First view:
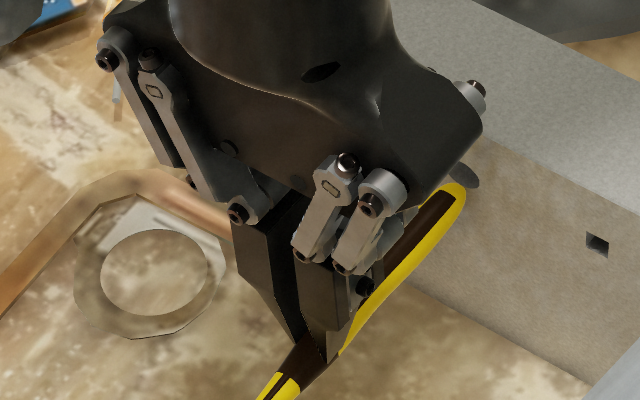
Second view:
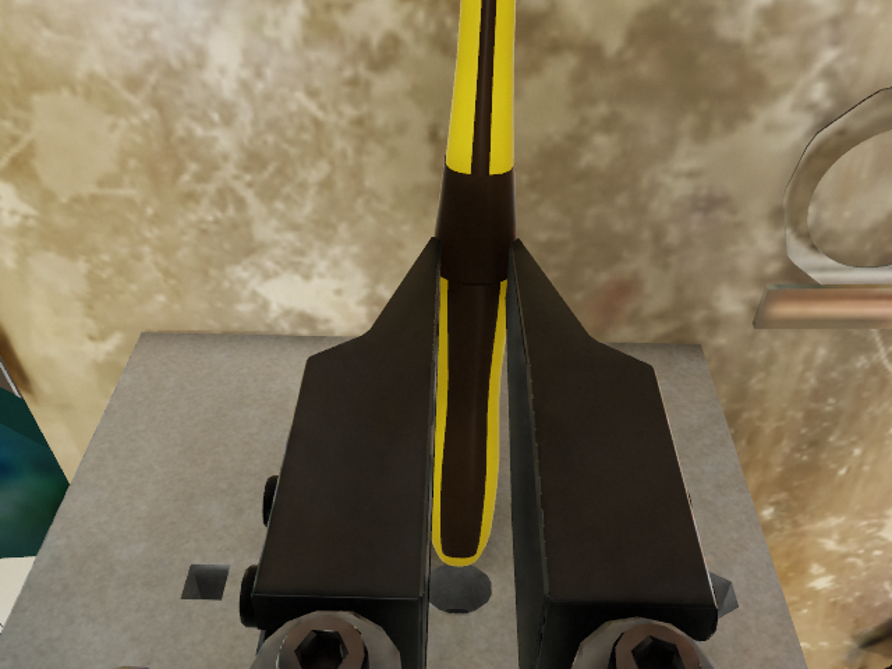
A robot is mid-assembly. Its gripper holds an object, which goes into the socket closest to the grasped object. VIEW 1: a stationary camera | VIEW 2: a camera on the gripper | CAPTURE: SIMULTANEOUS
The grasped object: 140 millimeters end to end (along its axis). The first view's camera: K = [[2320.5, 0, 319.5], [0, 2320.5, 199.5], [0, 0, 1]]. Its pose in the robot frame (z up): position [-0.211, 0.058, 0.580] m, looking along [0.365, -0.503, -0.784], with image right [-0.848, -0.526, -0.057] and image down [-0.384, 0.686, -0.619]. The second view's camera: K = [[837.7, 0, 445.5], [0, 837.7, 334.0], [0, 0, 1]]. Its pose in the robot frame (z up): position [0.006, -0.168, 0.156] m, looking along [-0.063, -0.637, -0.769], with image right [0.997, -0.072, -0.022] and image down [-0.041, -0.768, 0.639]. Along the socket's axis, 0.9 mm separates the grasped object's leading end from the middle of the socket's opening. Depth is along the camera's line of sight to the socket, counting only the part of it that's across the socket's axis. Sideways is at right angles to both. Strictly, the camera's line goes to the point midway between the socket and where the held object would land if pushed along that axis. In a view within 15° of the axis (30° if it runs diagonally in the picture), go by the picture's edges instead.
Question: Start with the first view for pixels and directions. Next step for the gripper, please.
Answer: Move the object 2.1 mm left and 4.6 mm to the near side. Then guide it straight in.
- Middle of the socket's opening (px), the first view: [461, 173]
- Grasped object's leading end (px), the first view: [459, 187]
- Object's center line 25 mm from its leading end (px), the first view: [408, 245]
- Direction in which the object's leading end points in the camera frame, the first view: [0.60, -0.66, 0.45]
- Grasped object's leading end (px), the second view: [458, 560]
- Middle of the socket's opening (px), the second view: [457, 587]
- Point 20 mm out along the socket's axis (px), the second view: [460, 517]
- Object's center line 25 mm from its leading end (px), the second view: [463, 466]
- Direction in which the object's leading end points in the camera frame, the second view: [-0.02, 0.78, 0.62]
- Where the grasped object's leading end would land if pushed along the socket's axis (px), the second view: [458, 563]
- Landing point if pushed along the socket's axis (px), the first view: [461, 184]
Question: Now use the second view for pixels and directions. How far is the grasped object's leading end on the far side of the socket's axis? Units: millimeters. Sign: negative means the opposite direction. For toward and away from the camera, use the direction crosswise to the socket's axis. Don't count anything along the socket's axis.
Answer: 5.1
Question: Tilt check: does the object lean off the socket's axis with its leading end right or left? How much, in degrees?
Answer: 1° left
